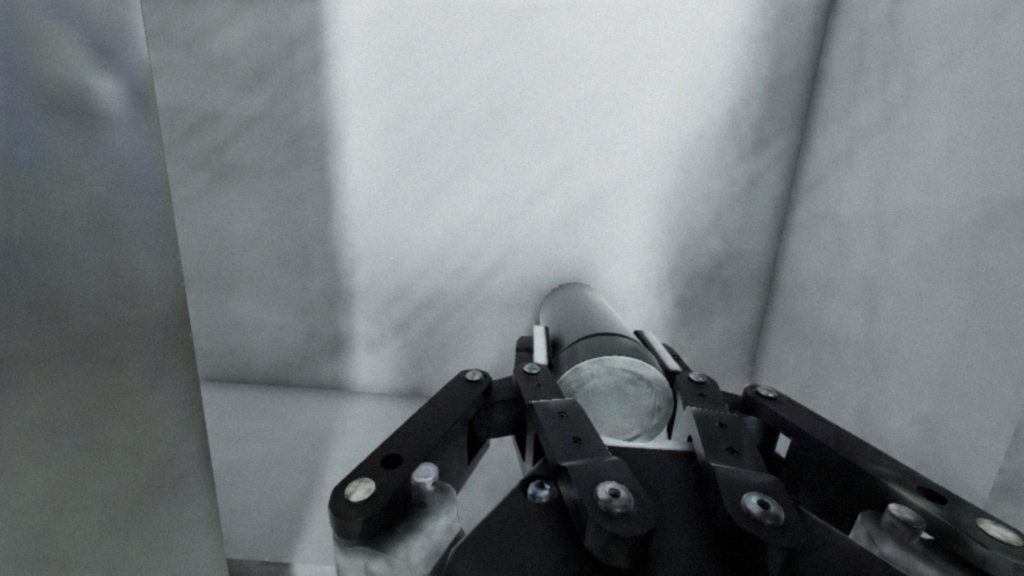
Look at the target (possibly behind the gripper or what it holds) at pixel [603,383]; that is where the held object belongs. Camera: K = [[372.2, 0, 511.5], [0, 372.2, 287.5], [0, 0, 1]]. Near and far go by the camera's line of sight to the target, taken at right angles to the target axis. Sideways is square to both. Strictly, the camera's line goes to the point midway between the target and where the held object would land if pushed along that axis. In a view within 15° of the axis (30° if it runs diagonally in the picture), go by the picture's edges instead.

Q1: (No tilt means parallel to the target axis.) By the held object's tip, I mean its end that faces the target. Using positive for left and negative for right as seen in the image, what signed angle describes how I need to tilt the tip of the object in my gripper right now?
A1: 6°

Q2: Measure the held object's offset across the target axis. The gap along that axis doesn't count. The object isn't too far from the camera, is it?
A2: No, it isn't.

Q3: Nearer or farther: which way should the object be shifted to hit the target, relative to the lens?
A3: Farther

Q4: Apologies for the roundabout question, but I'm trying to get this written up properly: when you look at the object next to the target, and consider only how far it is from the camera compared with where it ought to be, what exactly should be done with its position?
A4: Move it farther from the camera

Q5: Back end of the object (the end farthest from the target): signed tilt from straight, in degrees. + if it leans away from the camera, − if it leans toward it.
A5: 9°
